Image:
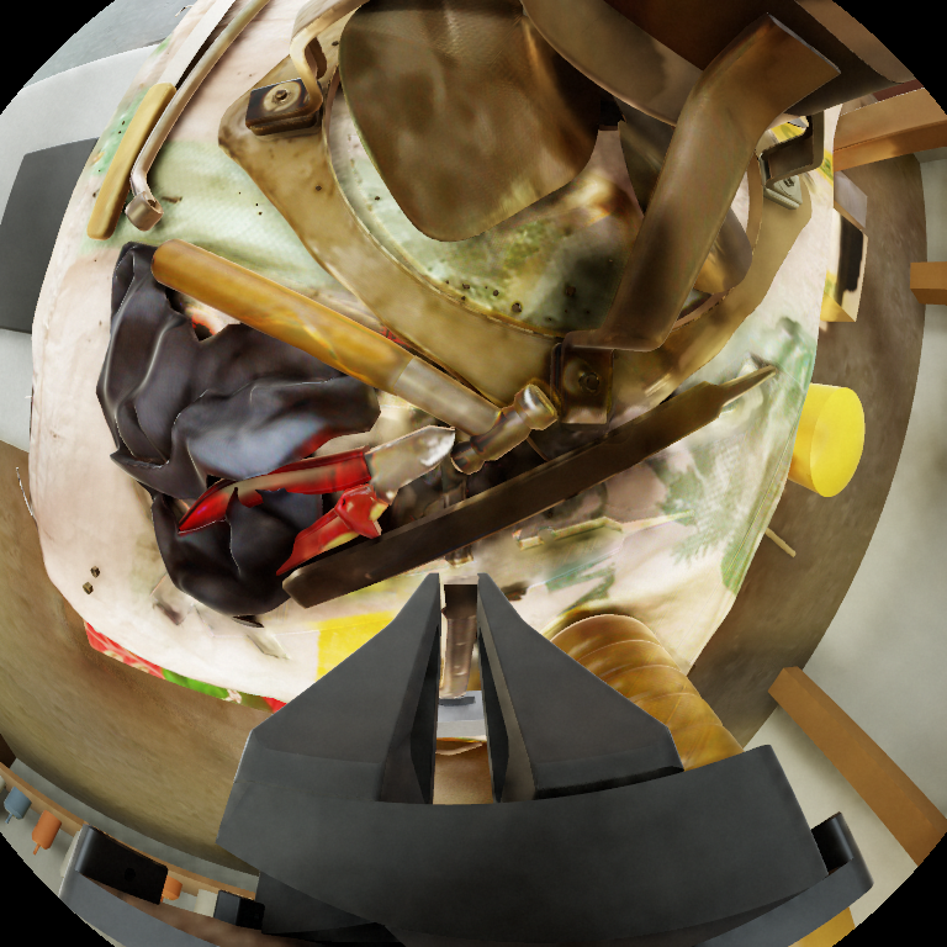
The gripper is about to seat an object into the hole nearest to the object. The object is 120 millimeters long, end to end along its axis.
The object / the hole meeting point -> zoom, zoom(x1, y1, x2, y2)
zoom(390, 600, 520, 730)
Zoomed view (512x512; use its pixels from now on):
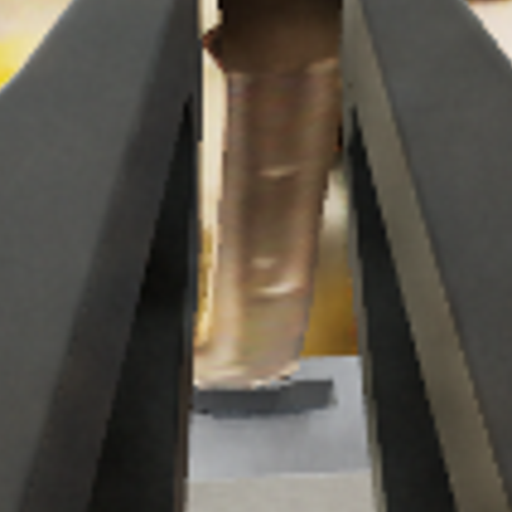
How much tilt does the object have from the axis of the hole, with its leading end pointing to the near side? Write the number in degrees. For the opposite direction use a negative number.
-6
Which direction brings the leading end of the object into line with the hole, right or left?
right
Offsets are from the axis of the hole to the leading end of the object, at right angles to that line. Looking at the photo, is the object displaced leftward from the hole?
Yes
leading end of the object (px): (229, 379)
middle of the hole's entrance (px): (264, 399)
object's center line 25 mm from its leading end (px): (232, 327)
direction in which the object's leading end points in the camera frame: [-0.06, 0.72, 0.69]
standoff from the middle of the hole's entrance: 7.3 mm
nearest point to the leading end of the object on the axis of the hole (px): (267, 380)
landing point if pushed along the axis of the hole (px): (228, 397)
